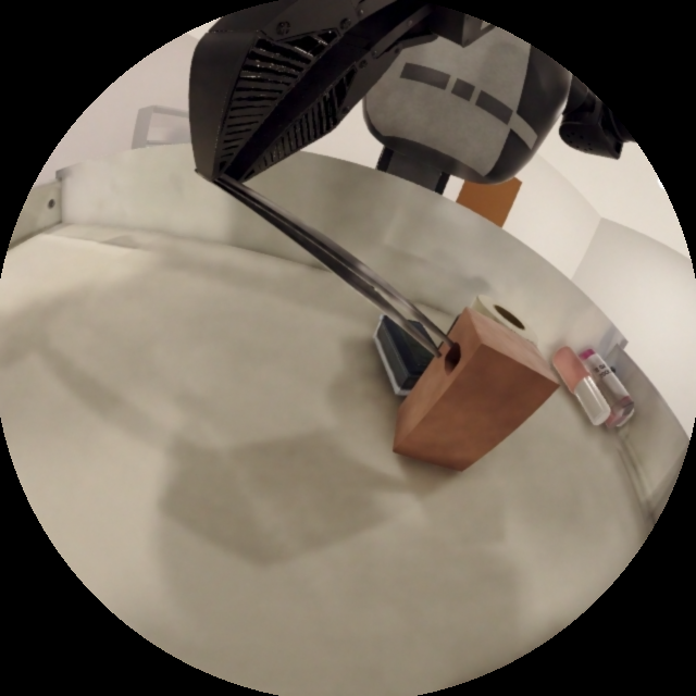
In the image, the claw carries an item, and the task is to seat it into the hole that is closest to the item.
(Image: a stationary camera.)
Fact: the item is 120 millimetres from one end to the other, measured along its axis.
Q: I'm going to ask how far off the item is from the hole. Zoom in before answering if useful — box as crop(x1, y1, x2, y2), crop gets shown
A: crop(350, 280, 480, 410)
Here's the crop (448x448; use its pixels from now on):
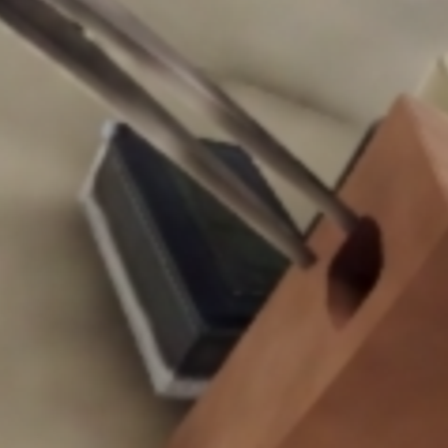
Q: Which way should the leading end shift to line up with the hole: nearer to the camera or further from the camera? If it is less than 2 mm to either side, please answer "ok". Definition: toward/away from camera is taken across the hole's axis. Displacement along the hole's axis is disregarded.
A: ok
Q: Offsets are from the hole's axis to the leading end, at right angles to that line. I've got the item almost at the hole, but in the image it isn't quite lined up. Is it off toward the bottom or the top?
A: top
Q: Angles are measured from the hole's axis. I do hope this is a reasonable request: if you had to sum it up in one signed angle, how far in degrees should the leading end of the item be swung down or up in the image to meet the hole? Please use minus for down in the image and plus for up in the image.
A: +17°
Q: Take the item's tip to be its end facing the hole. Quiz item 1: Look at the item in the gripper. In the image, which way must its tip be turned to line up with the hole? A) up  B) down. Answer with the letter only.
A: A
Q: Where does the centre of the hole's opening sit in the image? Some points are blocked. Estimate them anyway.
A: [353, 270]
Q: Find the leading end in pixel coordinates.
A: [333, 246]
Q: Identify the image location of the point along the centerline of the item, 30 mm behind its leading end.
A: [91, 36]
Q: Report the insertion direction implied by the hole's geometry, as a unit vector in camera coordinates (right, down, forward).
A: [0.93, 0.37, -0.01]
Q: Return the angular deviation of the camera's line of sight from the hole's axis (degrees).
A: 67 deg
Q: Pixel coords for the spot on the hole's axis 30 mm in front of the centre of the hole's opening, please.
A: [59, 147]
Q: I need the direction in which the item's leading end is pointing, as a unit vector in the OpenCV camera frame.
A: [0.78, 0.63, 0.06]
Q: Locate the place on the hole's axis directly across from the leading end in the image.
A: [331, 261]
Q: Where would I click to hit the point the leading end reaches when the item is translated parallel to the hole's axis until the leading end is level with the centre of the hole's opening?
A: [355, 255]
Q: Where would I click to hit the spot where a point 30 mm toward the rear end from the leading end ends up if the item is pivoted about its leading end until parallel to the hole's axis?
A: [39, 123]
